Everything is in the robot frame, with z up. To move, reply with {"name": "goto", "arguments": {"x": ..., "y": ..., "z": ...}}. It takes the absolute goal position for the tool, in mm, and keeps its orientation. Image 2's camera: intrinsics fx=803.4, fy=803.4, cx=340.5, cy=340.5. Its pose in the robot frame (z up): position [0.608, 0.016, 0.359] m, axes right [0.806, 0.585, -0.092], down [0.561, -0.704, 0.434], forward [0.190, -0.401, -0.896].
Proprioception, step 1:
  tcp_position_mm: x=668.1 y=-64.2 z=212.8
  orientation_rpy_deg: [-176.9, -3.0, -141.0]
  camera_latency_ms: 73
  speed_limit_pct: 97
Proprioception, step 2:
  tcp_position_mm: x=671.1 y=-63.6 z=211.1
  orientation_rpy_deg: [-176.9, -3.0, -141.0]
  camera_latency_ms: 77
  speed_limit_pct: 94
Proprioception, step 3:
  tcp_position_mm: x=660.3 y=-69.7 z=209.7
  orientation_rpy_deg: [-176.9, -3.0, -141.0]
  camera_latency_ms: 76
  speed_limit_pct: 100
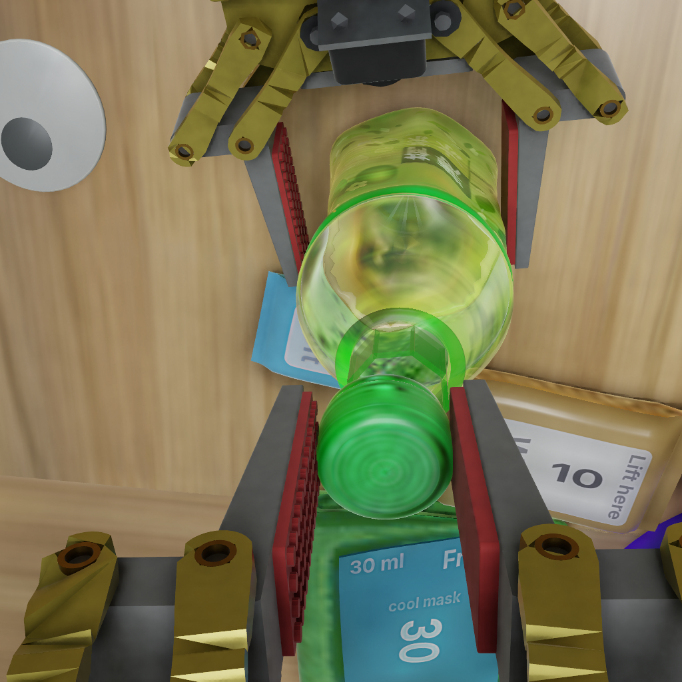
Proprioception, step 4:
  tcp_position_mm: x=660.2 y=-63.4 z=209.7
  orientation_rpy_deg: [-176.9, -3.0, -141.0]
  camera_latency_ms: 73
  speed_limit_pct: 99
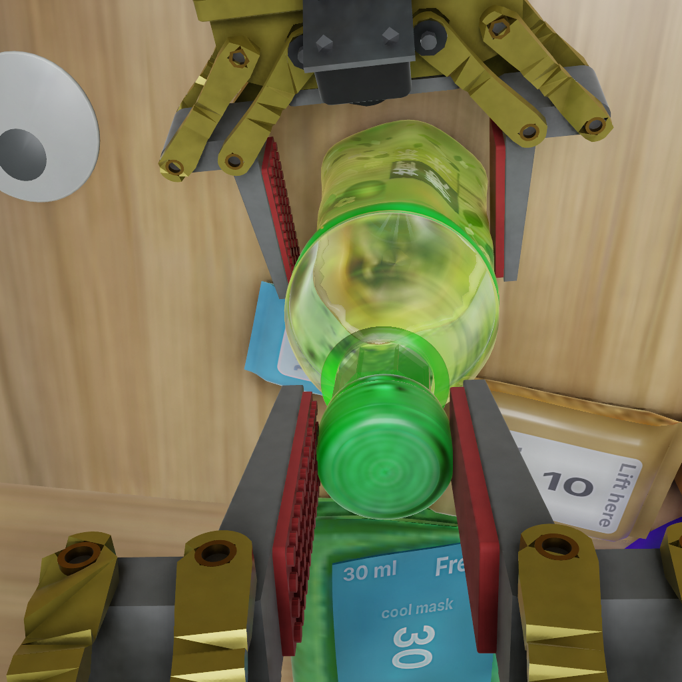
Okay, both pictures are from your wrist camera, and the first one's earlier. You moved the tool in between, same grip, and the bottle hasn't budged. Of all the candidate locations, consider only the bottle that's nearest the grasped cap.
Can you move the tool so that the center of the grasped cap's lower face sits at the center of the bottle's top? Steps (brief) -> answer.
Now at x=660.2 y=-63.4 z=209.7
Move by x=-0.6 y=-0.3 z=-4.7
x: 660.2 - 0.6 = 659.6
y: -63.4 - 0.3 = -63.7
z: 209.7 - 4.7 = 205.0
=> {"name": "goto", "arguments": {"x": 659.6, "y": -63.7, "z": 205.0}}
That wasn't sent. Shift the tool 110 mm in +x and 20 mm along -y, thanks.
{"name": "goto", "arguments": {"x": 770.2, "y": -83.4, "z": 209.7}}
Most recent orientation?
[-176.9, -3.0, -141.0]
